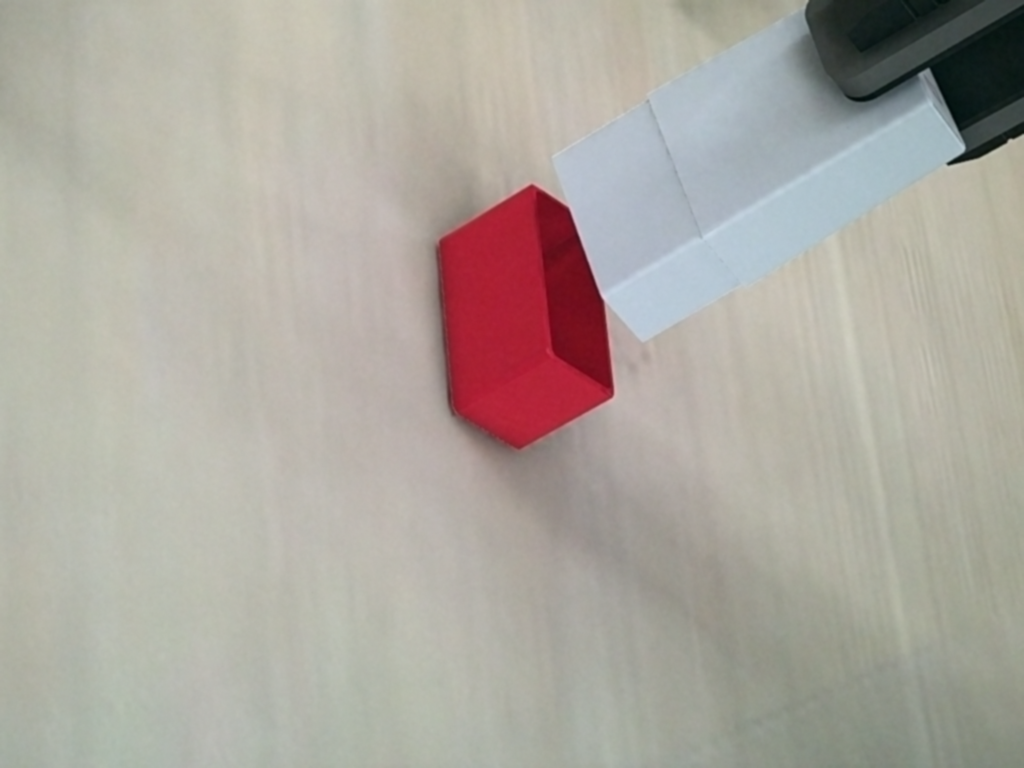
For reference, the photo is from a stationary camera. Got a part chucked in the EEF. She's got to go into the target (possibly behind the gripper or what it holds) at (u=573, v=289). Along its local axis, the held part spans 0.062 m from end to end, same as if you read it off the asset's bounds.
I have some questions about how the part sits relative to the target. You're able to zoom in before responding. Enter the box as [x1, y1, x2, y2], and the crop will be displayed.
[350, 0, 930, 580]
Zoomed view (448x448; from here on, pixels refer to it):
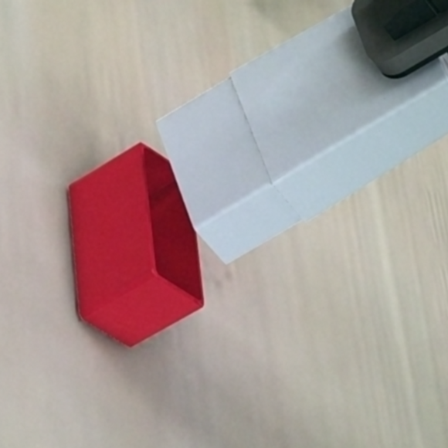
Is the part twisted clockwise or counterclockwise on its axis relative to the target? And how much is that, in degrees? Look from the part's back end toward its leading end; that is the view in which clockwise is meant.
Clockwise, 1°
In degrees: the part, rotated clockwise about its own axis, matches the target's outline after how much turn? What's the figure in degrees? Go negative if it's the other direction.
-1
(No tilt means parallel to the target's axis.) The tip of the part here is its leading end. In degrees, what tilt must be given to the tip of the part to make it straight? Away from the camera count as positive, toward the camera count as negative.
+17°
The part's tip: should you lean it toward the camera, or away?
away
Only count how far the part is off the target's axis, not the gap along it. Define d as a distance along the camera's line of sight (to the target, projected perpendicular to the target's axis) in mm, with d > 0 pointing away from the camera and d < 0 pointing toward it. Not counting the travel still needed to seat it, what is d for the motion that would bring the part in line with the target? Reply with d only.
3.6
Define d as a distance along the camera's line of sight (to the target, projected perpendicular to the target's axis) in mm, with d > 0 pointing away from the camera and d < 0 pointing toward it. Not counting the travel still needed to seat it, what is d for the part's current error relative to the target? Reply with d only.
-3.6
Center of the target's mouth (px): (172, 223)
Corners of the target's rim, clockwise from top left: (142, 144), (188, 175), (202, 303), (155, 273)
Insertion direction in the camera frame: [-0.75, 0.43, 0.50]
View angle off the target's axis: 62°
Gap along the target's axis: 9.6 mm
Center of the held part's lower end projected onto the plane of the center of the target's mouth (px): (156, 212)
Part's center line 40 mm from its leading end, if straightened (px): (336, 107)
